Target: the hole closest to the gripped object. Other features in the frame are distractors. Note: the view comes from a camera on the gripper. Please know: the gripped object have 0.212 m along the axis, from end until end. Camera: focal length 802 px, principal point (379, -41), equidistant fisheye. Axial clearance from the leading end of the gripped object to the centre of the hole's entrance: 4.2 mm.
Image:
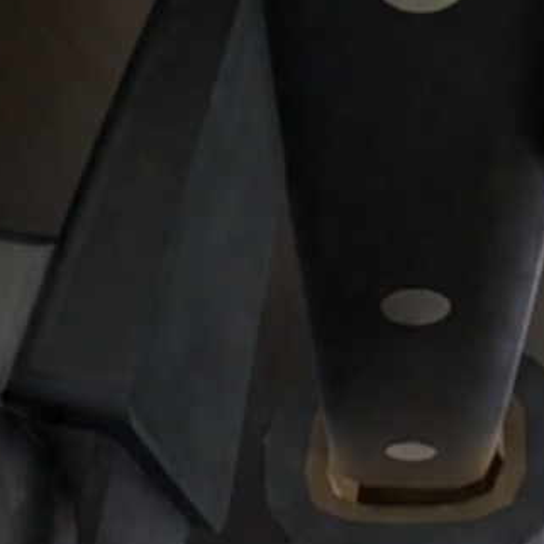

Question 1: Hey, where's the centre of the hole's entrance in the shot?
(415, 445)
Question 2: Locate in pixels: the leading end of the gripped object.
(413, 433)
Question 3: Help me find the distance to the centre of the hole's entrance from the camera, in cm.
14.2 cm
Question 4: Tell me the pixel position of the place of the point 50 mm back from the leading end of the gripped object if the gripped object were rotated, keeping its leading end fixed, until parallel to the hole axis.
(352, 238)
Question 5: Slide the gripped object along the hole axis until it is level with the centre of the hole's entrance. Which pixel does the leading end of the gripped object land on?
(416, 444)
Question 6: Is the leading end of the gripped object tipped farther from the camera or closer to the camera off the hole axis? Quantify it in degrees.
farther, 8°
